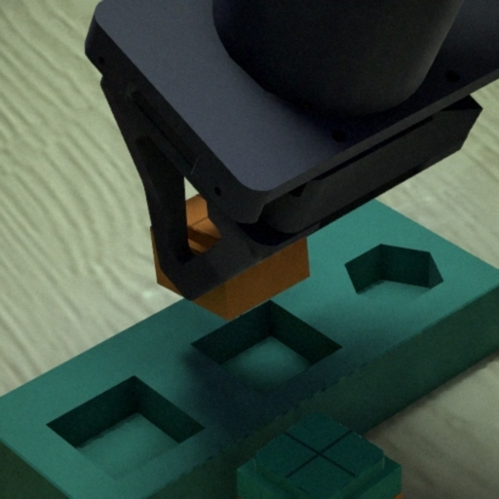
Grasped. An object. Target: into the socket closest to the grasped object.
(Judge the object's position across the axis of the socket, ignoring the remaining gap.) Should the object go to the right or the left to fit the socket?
It should go to the right.
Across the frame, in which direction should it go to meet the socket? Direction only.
right
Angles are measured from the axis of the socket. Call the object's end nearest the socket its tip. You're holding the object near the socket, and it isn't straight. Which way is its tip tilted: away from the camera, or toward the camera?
toward
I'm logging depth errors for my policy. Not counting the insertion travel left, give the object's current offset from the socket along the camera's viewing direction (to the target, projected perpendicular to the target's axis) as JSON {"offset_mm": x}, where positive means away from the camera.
{"offset_mm": -6}
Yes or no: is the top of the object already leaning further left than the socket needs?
yes
